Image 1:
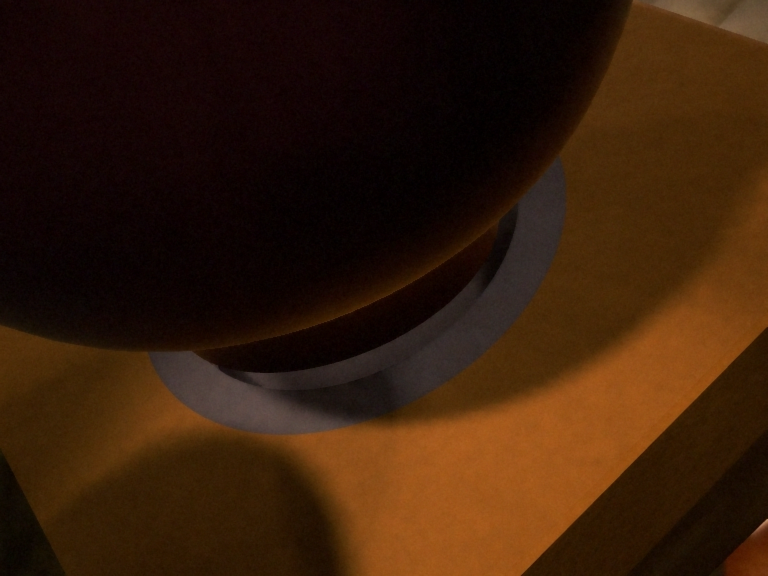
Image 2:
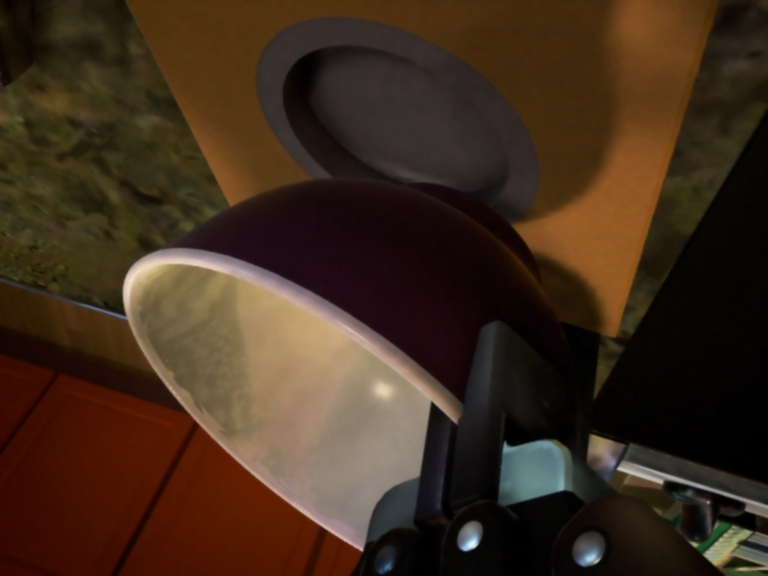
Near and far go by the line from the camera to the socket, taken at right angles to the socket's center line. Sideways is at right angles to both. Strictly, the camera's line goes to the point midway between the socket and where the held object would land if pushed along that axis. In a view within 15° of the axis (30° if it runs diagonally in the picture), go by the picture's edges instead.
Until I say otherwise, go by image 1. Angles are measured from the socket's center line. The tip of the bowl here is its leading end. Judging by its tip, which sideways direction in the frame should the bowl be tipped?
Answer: Right

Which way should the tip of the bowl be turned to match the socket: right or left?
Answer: Right

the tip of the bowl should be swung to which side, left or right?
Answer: right

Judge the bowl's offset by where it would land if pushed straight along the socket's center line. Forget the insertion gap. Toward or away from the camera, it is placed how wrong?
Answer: Too much toward the camera

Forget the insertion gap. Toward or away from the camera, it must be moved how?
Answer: Away from the camera

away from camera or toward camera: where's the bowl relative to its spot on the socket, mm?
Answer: toward camera, 30 mm

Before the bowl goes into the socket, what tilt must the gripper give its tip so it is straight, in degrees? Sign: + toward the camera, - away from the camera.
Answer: -10°

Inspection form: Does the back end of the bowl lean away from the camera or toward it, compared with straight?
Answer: The back end leans 10° away from the camera.
